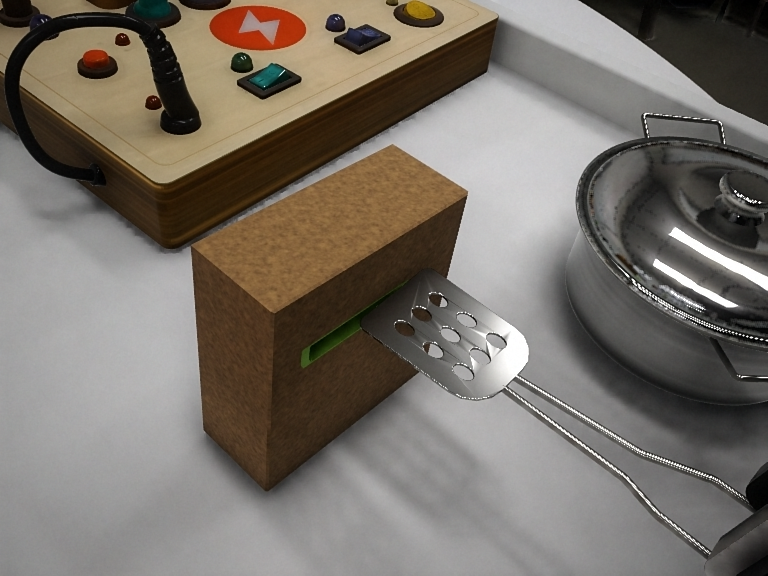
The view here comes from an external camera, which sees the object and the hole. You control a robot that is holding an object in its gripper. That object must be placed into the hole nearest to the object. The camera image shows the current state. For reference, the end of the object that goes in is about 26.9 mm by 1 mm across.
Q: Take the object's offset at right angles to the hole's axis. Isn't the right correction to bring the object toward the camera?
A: Yes

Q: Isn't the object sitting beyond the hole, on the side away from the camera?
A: Yes

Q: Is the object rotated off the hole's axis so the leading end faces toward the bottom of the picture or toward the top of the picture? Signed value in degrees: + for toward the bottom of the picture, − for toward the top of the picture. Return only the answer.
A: +0.7
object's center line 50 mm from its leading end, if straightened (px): (557, 416)

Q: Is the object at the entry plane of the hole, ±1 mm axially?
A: yes

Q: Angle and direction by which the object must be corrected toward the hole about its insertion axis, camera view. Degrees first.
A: 6.7° clockwise
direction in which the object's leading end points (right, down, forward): [-0.73, -0.53, 0.43]

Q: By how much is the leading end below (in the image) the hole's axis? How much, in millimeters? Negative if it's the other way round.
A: -10.9

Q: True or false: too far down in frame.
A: False
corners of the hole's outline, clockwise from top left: (309, 346), (402, 284), (399, 301), (308, 363)
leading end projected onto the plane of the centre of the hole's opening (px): (391, 292)
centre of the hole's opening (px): (357, 322)
